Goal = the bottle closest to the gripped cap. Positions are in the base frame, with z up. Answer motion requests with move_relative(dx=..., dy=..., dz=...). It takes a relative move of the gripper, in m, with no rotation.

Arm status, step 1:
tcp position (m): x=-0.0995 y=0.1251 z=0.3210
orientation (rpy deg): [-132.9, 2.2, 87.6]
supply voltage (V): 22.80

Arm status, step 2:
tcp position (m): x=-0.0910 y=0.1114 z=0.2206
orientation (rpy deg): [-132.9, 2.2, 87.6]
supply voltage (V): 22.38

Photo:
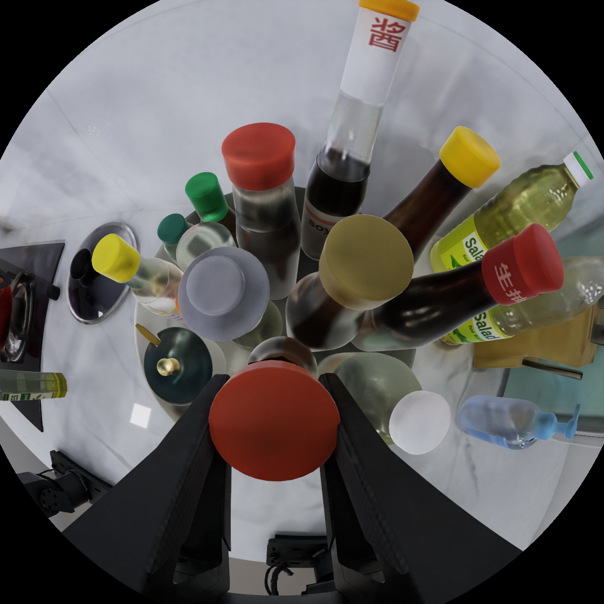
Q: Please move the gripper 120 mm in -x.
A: move_relative(dx=-0.1200, dy=0.0000, dz=0.0000)

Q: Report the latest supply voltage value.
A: 22.38 V

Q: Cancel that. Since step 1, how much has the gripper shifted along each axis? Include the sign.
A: x=0.0085 y=-0.0137 z=-0.1004
